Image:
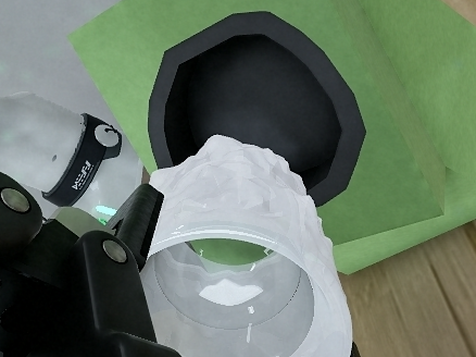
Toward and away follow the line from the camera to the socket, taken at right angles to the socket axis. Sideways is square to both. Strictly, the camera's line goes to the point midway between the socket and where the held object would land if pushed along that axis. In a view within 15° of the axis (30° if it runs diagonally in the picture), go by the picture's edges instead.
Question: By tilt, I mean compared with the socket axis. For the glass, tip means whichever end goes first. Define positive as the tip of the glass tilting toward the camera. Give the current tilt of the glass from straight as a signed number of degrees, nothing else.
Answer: -12
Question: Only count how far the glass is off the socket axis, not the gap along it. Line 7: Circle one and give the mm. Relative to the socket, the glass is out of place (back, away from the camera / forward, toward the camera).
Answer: Back, away from the camera, 25.0 mm
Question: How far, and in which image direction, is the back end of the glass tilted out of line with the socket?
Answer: 13° to the right
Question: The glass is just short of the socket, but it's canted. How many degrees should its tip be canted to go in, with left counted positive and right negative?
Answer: -13°
